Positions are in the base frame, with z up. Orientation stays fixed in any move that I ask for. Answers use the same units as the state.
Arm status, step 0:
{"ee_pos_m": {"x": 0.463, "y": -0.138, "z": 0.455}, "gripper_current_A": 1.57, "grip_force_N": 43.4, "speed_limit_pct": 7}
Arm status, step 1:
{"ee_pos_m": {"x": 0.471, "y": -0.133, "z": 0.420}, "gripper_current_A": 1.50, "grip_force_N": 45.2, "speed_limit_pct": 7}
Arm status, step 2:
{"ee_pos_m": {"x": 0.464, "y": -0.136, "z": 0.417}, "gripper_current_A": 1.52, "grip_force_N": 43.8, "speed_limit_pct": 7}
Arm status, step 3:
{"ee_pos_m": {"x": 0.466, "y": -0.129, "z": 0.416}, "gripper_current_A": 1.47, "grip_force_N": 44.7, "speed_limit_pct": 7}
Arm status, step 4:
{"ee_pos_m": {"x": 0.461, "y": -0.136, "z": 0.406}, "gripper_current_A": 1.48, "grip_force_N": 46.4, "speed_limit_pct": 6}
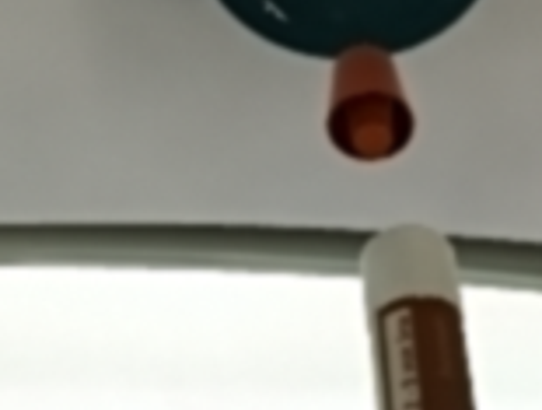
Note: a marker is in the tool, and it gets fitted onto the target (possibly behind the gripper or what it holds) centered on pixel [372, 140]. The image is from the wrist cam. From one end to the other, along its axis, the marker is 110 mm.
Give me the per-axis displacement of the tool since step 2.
{"x": -0.003, "y": 0.000, "z": -0.011}
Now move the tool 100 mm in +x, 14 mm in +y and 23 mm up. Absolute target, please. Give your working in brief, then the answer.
Now at {"x": 0.461, "y": -0.136, "z": 0.406}
Move by {"x": 0.100, "y": 0.014, "z": 0.023}
x: 0.461 + 0.100 = 0.561
y: -0.136 + 0.014 = -0.122
z: 0.406 + 0.023 = 0.429
Final answer: {"x": 0.561, "y": -0.122, "z": 0.429}
